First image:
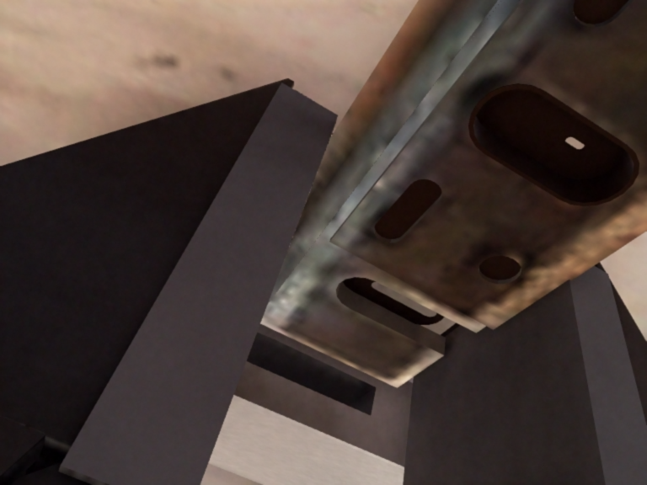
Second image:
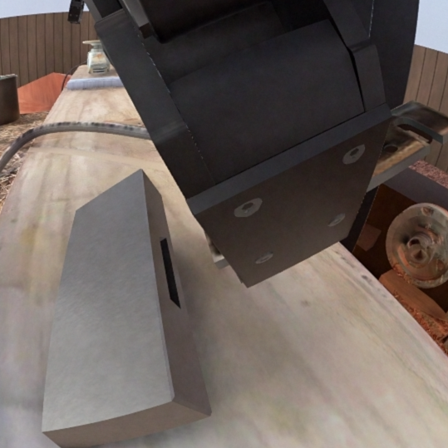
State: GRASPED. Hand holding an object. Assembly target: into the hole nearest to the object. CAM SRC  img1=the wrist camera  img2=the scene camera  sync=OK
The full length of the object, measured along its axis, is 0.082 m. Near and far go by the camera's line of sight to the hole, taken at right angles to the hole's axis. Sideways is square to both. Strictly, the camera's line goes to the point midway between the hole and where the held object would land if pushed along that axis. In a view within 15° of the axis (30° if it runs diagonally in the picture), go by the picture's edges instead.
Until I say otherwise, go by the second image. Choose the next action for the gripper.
Tilt the object's back end 3° toward the top of the picture, pivoting on its leading end. Shift the object 3 mm toward the bottom of the picture. Then slide it straight in.
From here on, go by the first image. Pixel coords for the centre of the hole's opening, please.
(295, 365)
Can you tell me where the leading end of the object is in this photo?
(316, 340)
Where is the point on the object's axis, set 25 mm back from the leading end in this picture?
(422, 235)
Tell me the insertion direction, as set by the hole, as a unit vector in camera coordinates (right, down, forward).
[-0.42, 0.54, 0.73]
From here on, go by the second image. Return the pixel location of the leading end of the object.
(205, 232)
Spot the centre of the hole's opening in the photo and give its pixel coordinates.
(168, 264)
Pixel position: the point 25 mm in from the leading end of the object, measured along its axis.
(289, 188)
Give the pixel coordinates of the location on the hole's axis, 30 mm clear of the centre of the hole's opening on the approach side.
(266, 209)
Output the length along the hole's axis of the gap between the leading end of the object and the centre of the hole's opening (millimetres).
13 mm
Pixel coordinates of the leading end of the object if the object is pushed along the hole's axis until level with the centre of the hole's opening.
(162, 255)
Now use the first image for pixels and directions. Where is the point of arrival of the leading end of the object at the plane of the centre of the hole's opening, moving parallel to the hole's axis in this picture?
(282, 374)
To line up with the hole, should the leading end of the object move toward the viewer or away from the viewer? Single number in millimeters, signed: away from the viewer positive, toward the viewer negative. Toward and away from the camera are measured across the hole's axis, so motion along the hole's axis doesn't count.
+3
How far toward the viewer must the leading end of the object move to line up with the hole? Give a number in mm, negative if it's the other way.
-3
